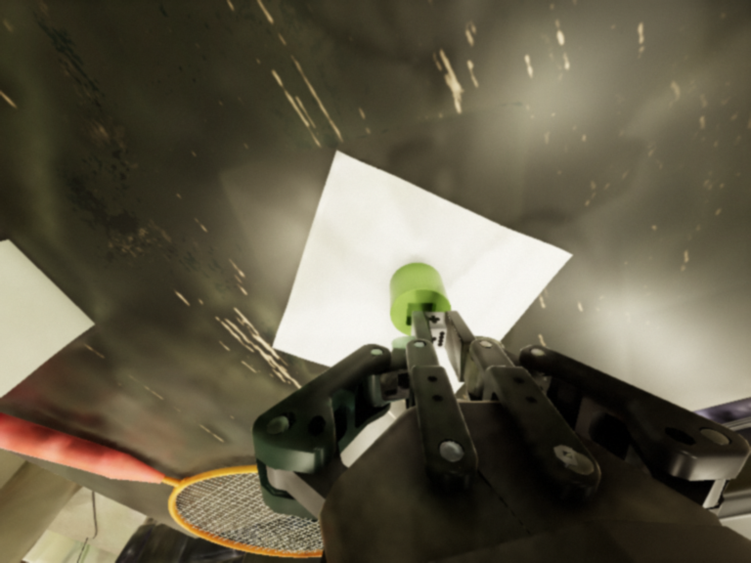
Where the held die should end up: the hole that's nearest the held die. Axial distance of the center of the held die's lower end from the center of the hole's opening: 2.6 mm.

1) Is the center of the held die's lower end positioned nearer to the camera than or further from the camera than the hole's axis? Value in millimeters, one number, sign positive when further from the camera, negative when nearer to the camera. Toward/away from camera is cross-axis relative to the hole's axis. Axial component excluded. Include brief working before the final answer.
Leading end at [430, 321], hole at [420, 314]
Gap along the axis ≈ 2.6 mm
Pushed straight in, it lands at [429, 318]
Its miss has a component of 5.6 px further from the camera
Scale that way ≈ 1.28 px/mm
Offset = 5.6 / 1.28 = 4.4 mm
Answer: 4.4

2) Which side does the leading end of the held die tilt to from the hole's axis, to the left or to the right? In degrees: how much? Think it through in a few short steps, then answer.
Leading end at [430, 321]
10 mm back along its center line: [432, 332]
If it were straight, that would be at [432, 332]
The difference has a component of 0.2 px to the right
At about 1.74 px/mm, that's 0.2 / 1.74 = 0.1 mm
Its back end leans asin(0.1 / 10) = 1° that way, so its leading end points to the left
Answer: left, 1°

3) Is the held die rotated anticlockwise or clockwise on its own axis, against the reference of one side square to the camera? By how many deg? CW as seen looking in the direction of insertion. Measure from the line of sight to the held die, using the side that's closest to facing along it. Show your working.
Across its leading end, its midline runs from [417, 321] to [443, 321]
Square to the camera, that would run from [417, 324] to [443, 318]
So it's rolled about 17° clockwise
Answer: clockwise, 17°
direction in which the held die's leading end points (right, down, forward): [0.02, -0.51, 0.86]
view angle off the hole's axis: 38°
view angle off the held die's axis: 40°
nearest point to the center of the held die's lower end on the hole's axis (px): [421, 317]
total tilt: 1°
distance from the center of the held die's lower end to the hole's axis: 6.5 mm
